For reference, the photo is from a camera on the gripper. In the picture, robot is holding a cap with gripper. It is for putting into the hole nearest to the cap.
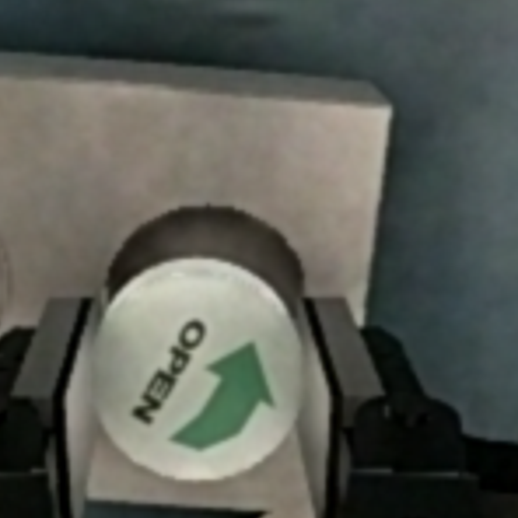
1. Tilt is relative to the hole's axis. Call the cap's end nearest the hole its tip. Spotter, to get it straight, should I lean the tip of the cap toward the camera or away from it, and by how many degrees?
Toward the camera, 13°
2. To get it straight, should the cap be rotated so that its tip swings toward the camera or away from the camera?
Toward the camera
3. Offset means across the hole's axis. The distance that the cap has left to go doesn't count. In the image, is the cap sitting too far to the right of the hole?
No
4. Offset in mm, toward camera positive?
-2.6 mm
